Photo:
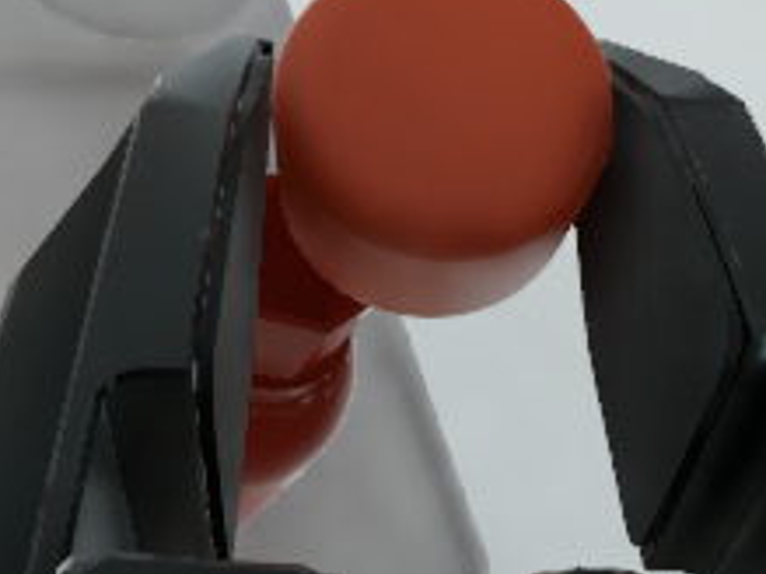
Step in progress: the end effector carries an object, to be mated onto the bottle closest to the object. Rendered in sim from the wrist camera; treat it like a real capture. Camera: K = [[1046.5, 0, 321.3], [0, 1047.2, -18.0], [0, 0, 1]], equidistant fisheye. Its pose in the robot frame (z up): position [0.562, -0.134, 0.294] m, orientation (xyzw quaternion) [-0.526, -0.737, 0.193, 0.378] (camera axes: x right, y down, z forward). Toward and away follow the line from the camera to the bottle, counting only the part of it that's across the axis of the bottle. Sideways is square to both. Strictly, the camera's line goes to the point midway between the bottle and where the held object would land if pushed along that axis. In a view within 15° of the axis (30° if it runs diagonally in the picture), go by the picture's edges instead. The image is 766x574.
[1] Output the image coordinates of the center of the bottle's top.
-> (299, 249)

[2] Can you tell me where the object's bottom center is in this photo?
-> (428, 176)

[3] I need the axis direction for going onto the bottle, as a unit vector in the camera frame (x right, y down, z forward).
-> [-0.35, 0.68, 0.64]

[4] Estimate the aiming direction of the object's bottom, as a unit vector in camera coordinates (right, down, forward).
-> [0.00, 0.57, 0.82]

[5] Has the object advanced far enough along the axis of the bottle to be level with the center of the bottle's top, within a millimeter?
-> No

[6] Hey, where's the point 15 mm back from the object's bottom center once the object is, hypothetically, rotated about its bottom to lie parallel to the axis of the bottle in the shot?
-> (496, 86)

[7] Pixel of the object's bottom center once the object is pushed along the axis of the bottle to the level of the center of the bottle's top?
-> (306, 331)

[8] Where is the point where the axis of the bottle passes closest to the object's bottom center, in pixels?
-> (411, 84)

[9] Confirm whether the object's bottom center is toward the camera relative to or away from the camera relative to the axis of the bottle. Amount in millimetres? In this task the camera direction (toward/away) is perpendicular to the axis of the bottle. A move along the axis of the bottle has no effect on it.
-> 10 mm toward

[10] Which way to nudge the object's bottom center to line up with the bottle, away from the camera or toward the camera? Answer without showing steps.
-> Away

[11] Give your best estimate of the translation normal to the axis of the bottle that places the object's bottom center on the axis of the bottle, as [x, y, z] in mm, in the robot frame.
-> [-11.9, -3.2, 0.0]

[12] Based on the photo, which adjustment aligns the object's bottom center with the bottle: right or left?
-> Left

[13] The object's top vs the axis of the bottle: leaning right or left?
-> Left

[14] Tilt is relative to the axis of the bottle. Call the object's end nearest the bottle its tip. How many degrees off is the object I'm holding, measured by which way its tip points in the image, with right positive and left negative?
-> 11°

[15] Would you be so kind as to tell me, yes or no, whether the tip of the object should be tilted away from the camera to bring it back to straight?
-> No

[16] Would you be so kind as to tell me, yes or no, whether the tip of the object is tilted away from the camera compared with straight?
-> Yes

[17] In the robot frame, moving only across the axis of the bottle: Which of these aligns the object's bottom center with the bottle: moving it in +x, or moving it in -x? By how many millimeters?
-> 12 mm -x

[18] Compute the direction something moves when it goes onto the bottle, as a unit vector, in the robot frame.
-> [0.00, 0.00, -1.00]
